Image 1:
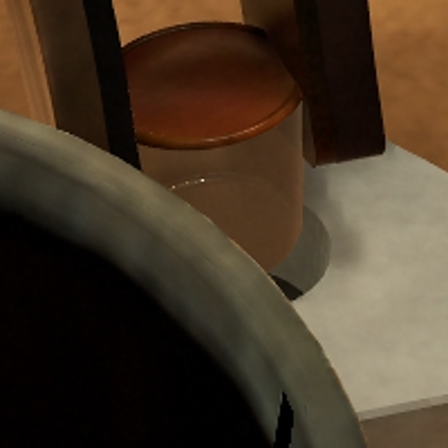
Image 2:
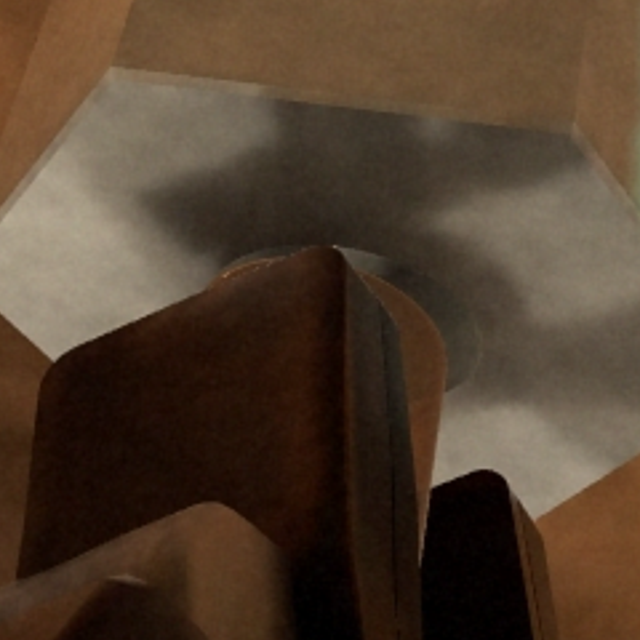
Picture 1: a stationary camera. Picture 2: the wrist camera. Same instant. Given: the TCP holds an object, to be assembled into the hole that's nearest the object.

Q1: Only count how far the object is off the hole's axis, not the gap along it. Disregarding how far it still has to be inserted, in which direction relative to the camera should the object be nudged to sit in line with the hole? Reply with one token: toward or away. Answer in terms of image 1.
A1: away
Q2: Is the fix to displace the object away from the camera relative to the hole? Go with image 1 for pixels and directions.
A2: Yes
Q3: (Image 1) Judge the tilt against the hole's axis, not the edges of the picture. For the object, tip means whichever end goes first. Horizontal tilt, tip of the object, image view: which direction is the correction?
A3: Left
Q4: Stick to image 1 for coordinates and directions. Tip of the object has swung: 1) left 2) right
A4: 2
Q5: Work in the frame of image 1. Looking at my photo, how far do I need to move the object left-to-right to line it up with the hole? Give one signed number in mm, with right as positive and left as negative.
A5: +2.1 mm
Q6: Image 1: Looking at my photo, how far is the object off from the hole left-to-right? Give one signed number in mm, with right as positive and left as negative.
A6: -2.1 mm
